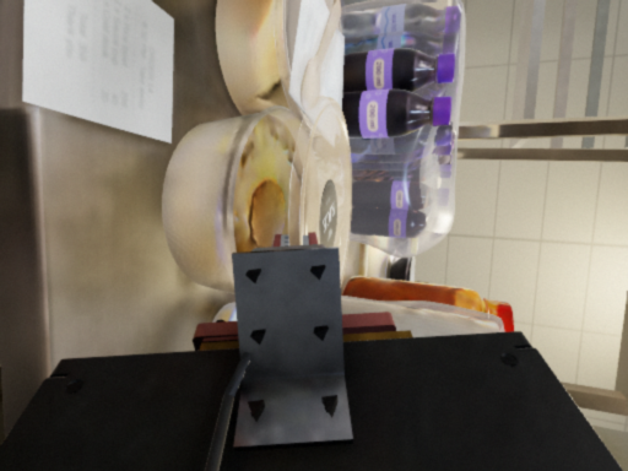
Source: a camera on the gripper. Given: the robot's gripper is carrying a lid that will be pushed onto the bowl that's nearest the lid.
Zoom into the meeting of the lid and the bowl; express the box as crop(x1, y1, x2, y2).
crop(40, 40, 420, 420)
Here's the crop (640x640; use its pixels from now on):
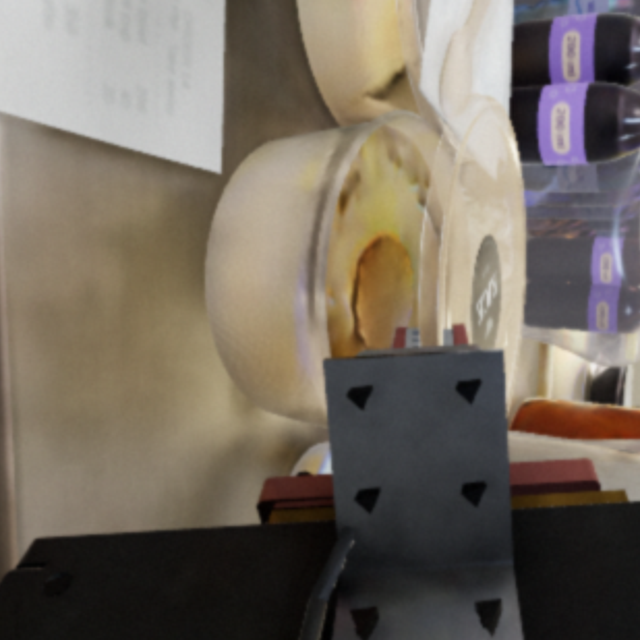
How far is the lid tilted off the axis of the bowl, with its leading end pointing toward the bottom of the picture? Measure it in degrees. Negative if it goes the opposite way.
0
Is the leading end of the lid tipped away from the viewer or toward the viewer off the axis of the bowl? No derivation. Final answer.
Toward
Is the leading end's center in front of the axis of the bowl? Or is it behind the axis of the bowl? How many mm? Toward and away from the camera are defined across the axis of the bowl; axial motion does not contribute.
In front, 8.0 mm
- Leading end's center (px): x=479, y=288
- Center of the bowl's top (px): x=415, y=284
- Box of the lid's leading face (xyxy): [418, 92, 514, 475]
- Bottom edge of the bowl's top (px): x=408, y=447
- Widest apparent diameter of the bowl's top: 338 px
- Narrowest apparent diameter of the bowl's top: 146 px
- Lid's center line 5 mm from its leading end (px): x=491, y=288
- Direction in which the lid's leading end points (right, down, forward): [-0.96, -0.06, 0.26]
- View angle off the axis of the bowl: 65 degrees
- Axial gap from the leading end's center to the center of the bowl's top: 32.4 mm
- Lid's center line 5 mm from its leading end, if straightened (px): x=491, y=288
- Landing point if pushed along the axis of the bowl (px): x=407, y=284
